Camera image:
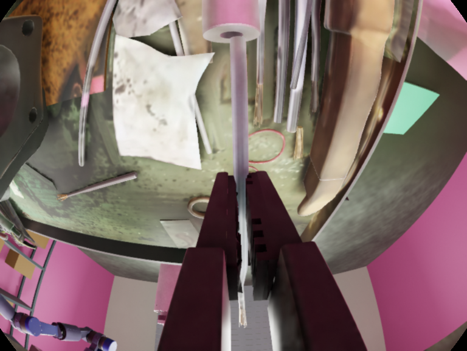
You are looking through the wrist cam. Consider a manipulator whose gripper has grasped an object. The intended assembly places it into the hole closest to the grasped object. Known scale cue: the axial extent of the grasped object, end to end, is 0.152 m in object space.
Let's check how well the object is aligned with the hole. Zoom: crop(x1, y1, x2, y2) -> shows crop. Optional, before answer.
crop(170, 0, 290, 120)
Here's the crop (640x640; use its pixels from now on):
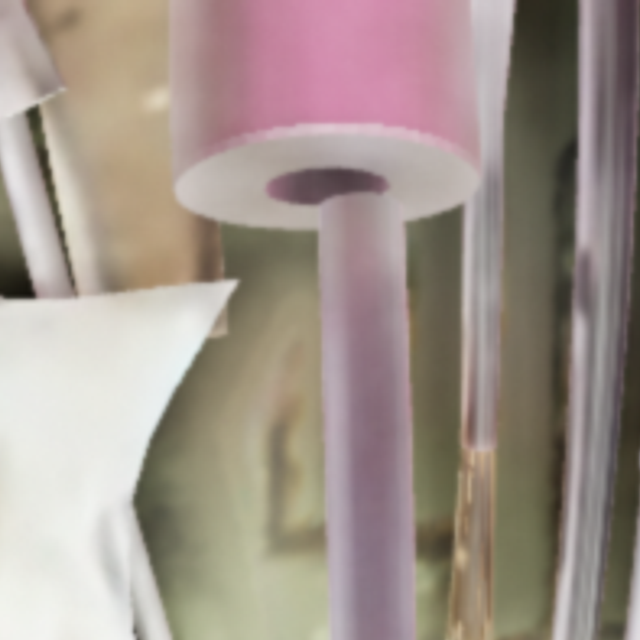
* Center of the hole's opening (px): (327, 187)
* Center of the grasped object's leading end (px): (360, 206)
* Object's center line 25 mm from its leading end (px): (375, 622)
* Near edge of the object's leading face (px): (360, 192)
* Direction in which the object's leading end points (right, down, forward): [-0.03, -0.93, -0.36]
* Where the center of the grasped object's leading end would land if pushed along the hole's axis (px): (359, 177)
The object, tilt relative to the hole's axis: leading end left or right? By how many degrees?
0°
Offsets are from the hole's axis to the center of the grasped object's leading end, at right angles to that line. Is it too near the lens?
Yes
